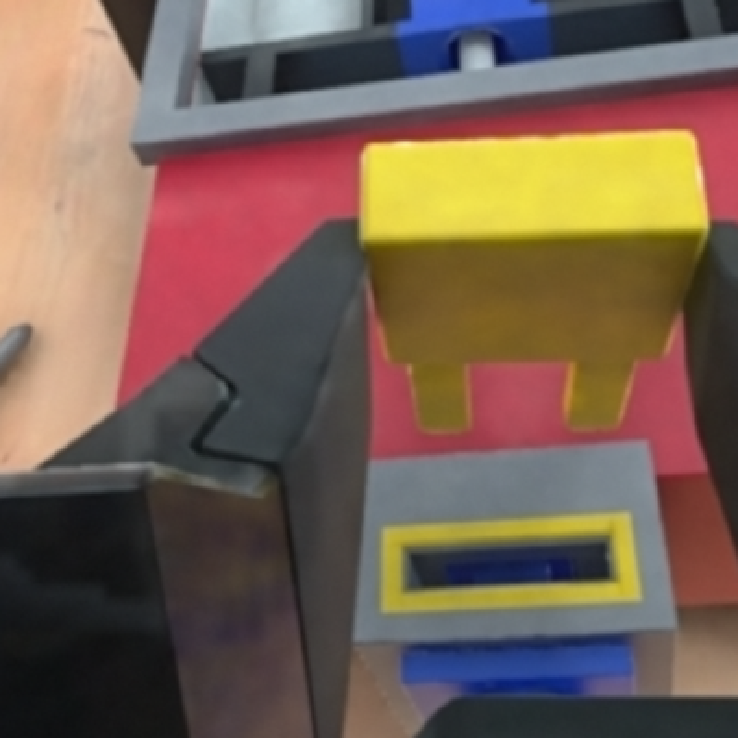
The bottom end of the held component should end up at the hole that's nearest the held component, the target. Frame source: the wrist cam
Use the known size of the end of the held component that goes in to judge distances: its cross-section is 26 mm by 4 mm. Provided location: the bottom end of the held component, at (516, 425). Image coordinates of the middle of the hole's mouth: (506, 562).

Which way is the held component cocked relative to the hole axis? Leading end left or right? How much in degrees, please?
4 degrees left
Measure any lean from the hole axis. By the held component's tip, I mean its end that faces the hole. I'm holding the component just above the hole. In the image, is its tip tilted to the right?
No
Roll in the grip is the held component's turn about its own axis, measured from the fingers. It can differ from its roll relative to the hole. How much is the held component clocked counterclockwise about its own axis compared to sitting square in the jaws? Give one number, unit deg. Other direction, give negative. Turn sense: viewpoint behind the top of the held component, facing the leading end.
-1
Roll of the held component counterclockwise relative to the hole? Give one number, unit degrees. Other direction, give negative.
-1
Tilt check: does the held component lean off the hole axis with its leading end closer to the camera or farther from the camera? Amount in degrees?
9 degrees farther
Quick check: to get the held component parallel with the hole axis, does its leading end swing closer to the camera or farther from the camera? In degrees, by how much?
9 degrees closer
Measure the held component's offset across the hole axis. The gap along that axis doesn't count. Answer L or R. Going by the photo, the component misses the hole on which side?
R
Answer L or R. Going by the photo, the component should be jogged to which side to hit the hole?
L
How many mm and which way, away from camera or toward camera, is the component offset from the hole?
14.1 mm away from the camera.
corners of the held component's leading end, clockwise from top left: (425, 418), (608, 415), (610, 433), (426, 435)
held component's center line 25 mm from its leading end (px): (520, 349)
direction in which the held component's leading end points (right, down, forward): [0.12, 0.50, 0.86]
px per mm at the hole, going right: 7.4
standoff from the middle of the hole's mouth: 10.8 mm
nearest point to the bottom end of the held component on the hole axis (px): (498, 529)
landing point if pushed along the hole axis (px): (523, 461)
